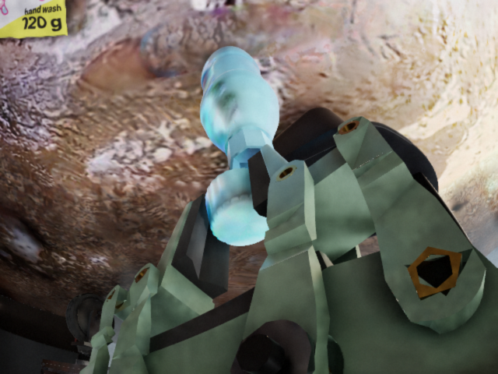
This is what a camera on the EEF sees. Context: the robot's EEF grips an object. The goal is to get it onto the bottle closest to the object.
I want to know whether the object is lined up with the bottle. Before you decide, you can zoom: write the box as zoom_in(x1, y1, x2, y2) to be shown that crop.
zoom_in(160, 70, 320, 230)
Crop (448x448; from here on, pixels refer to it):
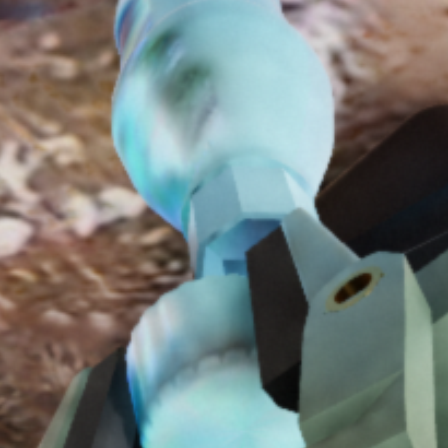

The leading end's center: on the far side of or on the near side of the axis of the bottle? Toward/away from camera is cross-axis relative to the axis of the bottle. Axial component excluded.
far side

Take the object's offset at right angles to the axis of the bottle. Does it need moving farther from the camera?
No.

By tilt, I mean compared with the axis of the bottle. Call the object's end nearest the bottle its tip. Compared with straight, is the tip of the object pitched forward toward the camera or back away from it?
The tip is pitched back away from the camera.

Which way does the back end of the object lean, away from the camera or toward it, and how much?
Toward the camera, 6 degrees.

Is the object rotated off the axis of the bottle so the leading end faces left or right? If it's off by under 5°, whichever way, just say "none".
left

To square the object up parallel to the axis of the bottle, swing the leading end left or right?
right

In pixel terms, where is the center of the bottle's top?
(260, 266)

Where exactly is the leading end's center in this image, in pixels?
(218, 350)

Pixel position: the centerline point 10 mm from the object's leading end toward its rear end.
(230, 389)

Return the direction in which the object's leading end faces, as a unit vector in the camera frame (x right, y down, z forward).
[-0.23, -0.59, 0.77]

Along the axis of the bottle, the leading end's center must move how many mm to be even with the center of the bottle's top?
18.5 mm

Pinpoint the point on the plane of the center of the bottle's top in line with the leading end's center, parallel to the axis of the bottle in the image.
(207, 281)

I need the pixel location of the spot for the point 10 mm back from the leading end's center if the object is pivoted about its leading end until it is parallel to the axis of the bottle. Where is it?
(224, 395)

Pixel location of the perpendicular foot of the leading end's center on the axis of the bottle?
(277, 335)

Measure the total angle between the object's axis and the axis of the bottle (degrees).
9
